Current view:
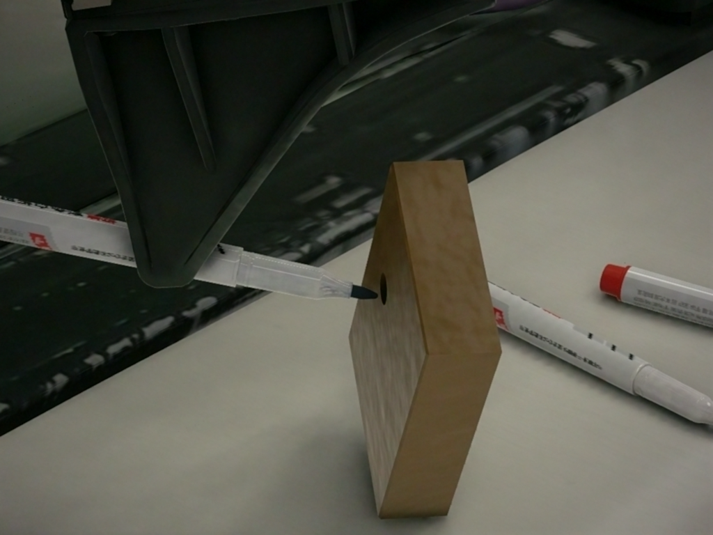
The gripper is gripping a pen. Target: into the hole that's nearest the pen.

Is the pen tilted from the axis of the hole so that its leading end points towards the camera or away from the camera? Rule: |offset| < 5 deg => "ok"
towards
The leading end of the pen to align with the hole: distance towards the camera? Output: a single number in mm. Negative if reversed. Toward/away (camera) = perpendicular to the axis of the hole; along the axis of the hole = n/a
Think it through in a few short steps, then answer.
Leading end at [378, 296], hole at [383, 288]
Gap along the axis ≈ 1.8 mm
Pushed straight in, it lands at [385, 296]
Its miss has a component of 1.2 px towards the camera
Scale that way ≈ 0.81 px/mm
Offset = 1.2 / 0.81 = 1.5 mm
Final answer: -1.5
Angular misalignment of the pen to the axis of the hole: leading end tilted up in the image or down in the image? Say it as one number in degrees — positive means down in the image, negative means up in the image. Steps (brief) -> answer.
Leading end at [378, 296]
50 mm back along its center line: [183, 255]
If it were straight, that would be at [181, 303]
The difference has a component of 48.0 px up in the image
At about 4.0 px/mm, that's 48.0 / 4.0 = 12.0 mm
Its tail end leans asin(12.0 / 50) = 14° that way, so its leading end points down in the image
Final answer: 14
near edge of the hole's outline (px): [386, 288]
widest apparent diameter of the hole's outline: 33 px
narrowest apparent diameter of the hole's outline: 7 px
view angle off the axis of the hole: 78 deg
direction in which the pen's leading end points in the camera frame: [0.98, 0.20, 0.02]
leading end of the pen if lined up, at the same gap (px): [376, 289]
